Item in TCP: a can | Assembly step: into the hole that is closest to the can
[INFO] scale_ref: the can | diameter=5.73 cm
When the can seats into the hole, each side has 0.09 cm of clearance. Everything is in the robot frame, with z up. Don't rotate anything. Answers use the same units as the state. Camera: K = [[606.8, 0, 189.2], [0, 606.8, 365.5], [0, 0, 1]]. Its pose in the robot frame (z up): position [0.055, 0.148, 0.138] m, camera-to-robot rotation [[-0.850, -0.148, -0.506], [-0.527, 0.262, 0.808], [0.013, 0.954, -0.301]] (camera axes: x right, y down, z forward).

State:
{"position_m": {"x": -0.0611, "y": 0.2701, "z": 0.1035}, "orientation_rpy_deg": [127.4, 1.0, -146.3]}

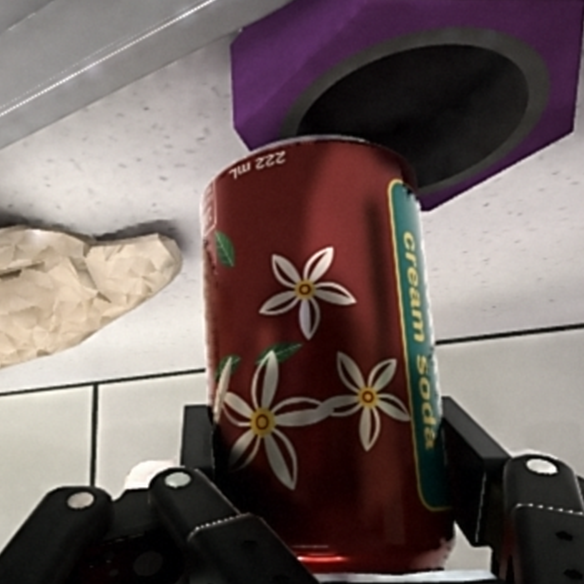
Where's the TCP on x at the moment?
-0.0611
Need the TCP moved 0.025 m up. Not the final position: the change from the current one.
{"x": 0.0000, "y": 0.0000, "z": 0.0250}
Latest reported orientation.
[127.4, 1.0, -146.3]
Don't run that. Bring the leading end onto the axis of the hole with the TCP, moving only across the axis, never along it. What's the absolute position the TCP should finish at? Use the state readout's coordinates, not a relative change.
{"x": -0.0807, "y": 0.2505, "z": 0.1035}
